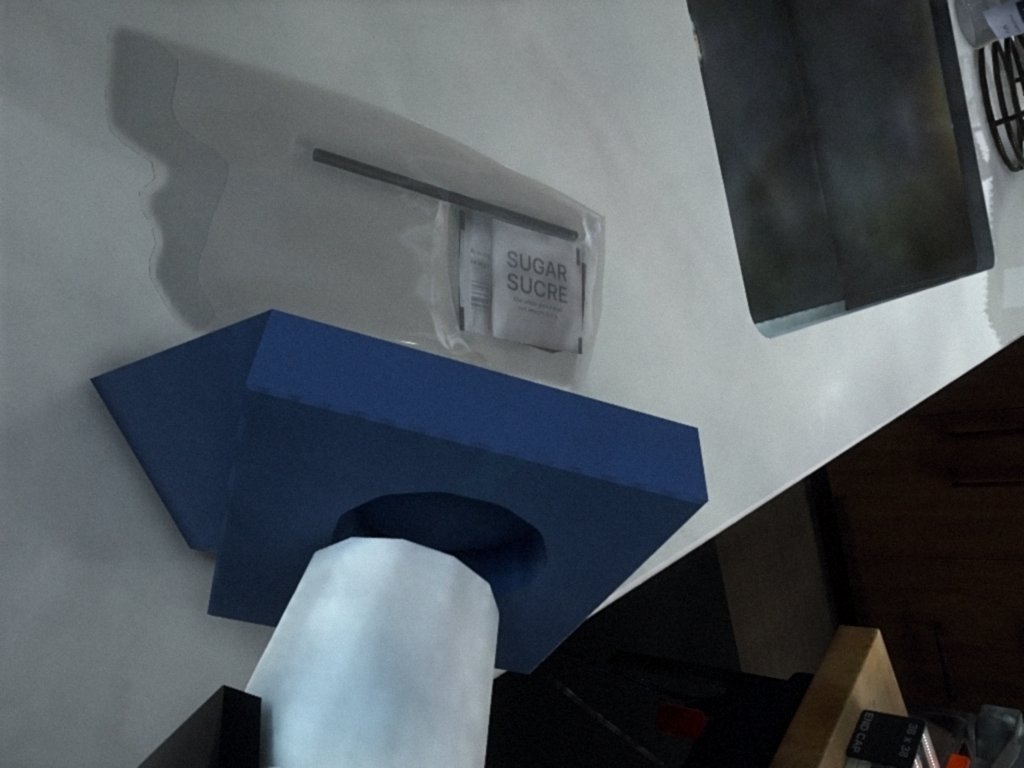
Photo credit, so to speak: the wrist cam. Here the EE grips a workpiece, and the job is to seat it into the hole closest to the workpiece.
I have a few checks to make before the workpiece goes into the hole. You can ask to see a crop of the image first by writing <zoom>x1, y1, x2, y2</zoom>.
<zoom>130, 268, 630, 768</zoom>
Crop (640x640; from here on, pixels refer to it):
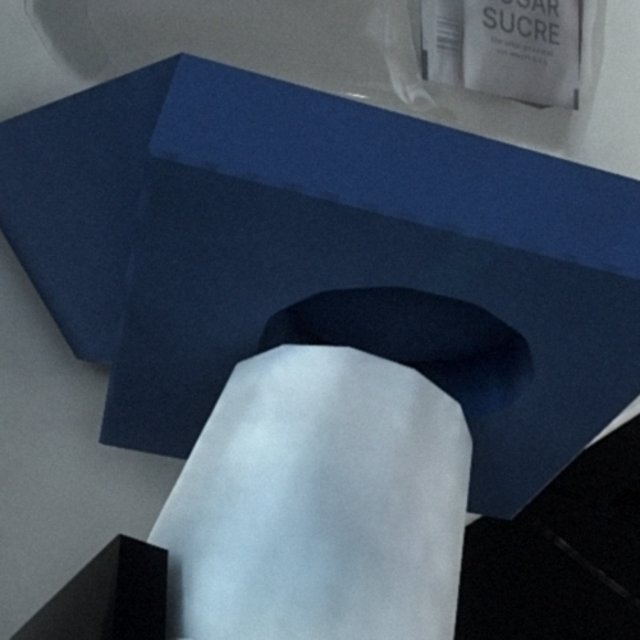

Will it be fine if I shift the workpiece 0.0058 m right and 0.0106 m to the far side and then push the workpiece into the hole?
Not yet. That move goes the wrong way. Tilt the workpiece's rear end 7° right and 2° to the far side, pivoting on its leading end. Move the workpiece 0.0058 m right and 0.0106 m to the near side. Then guide it straight in.
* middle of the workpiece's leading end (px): [349, 412]
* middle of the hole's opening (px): [396, 364]
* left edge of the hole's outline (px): [256, 348]
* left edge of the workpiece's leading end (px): [227, 386]
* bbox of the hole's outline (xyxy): [256, 286, 535, 426]
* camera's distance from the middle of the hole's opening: 14.7 cm
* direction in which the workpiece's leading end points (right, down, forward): [0.15, -0.70, 0.70]
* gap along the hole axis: 0.0030 m
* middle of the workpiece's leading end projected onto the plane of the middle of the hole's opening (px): [352, 394]
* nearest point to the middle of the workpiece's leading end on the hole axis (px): [394, 383]
